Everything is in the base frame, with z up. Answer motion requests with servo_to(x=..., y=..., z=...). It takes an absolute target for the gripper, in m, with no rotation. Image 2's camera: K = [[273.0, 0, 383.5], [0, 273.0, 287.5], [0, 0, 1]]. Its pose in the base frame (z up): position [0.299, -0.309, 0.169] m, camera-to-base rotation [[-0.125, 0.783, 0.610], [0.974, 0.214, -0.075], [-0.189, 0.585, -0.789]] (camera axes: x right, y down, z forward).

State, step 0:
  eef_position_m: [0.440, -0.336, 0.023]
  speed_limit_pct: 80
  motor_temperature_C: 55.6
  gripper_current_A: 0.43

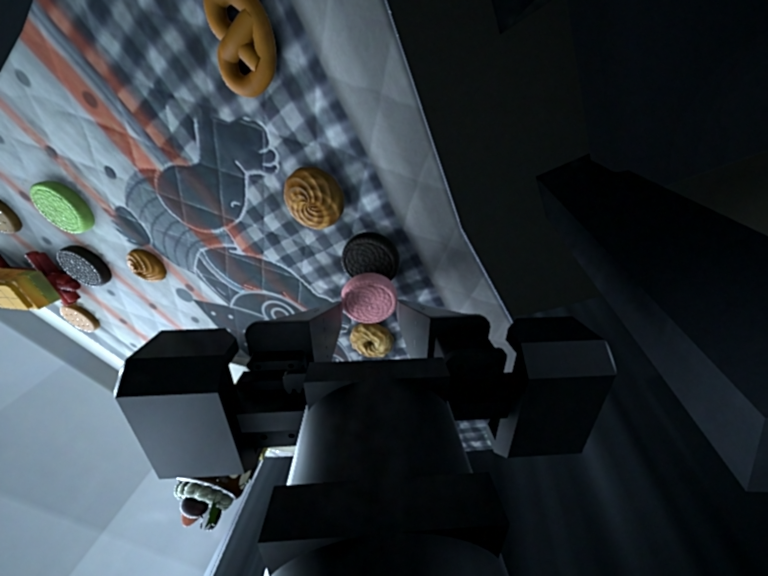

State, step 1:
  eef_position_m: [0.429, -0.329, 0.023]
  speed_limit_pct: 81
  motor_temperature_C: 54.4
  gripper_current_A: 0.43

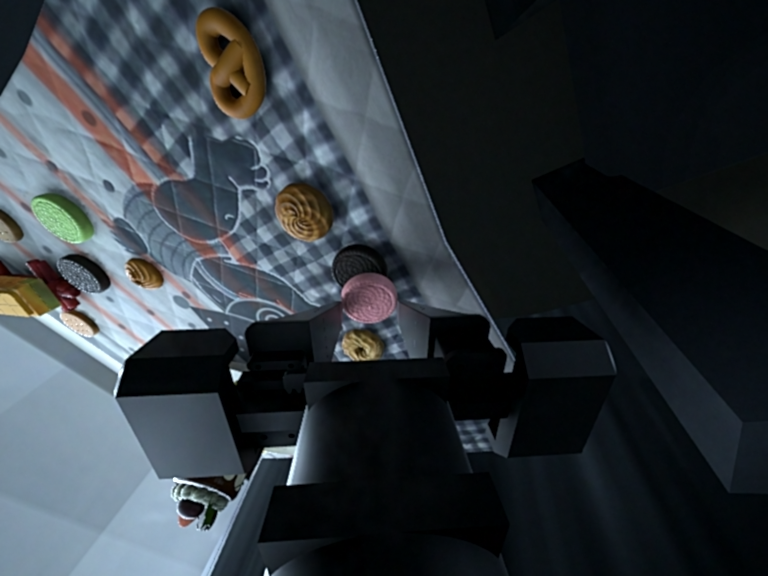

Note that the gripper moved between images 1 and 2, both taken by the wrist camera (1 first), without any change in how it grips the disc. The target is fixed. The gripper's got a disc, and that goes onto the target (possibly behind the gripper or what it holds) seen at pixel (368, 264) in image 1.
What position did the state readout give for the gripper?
[0.429, -0.329, 0.023]

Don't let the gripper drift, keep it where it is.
servo_to(x=0.429, y=-0.329, z=0.023)

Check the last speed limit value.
81%
